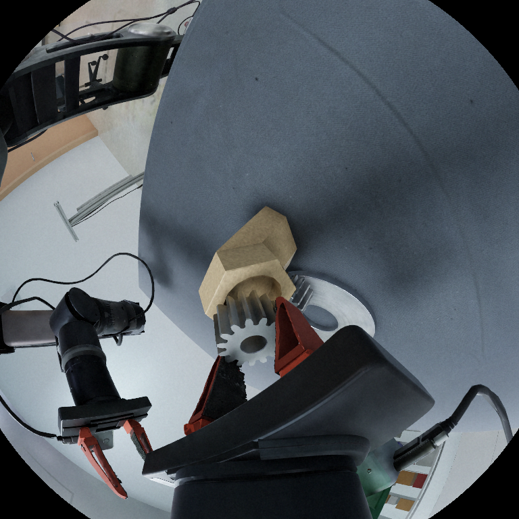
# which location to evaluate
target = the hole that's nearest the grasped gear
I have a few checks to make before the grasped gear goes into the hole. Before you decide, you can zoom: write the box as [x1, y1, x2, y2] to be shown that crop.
[160, 230, 320, 390]
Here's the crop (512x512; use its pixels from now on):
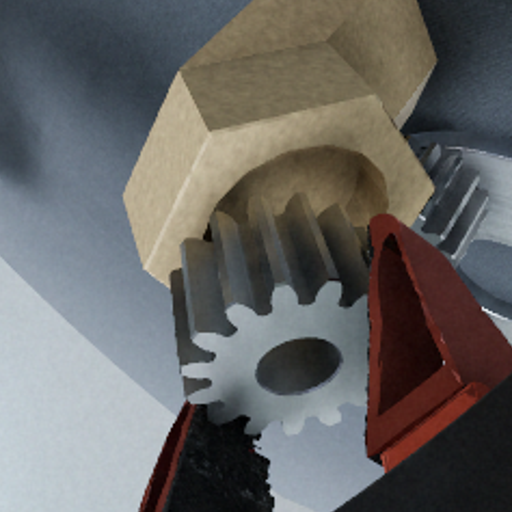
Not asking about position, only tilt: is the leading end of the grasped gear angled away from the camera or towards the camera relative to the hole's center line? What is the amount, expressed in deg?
Away, 7°
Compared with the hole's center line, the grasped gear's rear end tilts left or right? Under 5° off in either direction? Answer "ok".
Left
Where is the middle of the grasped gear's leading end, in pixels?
[273, 276]
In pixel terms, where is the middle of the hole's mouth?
[299, 229]
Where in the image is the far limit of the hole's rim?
[327, 284]
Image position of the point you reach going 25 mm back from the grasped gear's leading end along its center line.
[299, 366]
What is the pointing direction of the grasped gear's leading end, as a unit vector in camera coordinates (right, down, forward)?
[-0.23, -0.44, 0.87]
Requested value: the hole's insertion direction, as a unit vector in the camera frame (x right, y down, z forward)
[-0.39, -0.48, 0.79]
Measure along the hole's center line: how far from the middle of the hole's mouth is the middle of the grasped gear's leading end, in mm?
9.4 mm
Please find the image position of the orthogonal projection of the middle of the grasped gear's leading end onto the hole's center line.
[316, 257]
